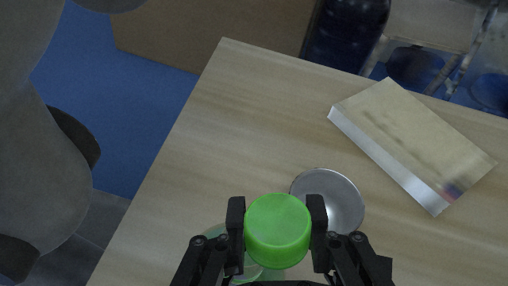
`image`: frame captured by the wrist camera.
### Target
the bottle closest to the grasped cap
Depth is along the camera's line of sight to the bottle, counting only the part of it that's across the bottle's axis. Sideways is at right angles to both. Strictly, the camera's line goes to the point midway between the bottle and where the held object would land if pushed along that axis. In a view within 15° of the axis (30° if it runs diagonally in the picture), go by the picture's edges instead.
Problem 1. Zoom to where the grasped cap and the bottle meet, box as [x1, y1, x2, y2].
[140, 106, 320, 286]
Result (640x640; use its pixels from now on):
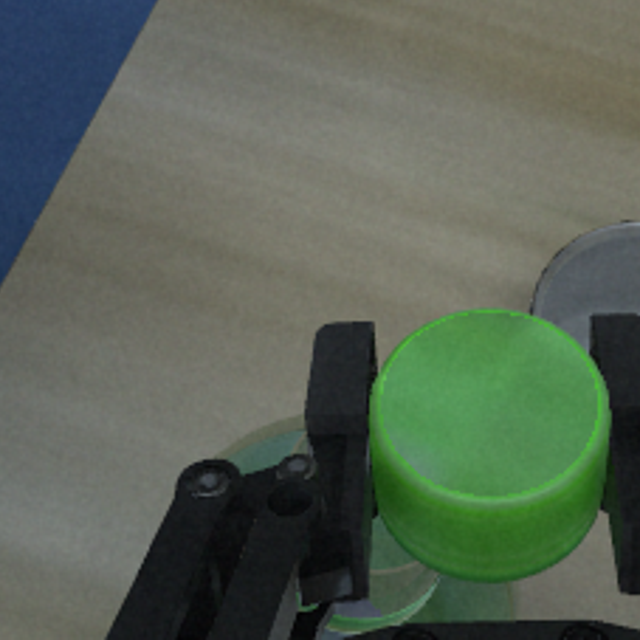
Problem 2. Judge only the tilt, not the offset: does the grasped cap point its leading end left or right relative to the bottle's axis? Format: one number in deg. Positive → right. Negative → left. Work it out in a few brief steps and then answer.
Leading end at (487, 475)
10 mm back along its center line: (486, 433)
If it were straight, that would be at (502, 444)
The difference has a component of 19.3 px left
At about 8.1 px/mm, that's 19.3 / 8.1 = 2.4 mm
Its top leans asin(2.4 / 10) = 14° that way, so its leading end points right
Final answer: 14
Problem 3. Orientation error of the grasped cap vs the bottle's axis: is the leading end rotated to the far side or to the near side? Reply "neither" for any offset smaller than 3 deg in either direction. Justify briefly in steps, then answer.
Leading end at (487, 475)
10 mm back along its center line: (486, 433)
If it were straight, that would be at (502, 444)
The difference has a component of 5.4 px to the far side
At about 7.34 px/mm, that's 5.4 / 7.34 = 0.7 mm
Its top leans asin(0.7 / 10) = 4° that way, so its leading end points to the near side
Final answer: Near side
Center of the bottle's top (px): (376, 488)
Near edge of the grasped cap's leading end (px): (447, 577)
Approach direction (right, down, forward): [-0.14, 0.59, 0.80]
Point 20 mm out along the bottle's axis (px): (395, 426)
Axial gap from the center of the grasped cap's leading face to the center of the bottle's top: 6.7 mm
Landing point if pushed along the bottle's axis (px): (478, 493)
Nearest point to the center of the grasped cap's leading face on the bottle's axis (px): (382, 468)
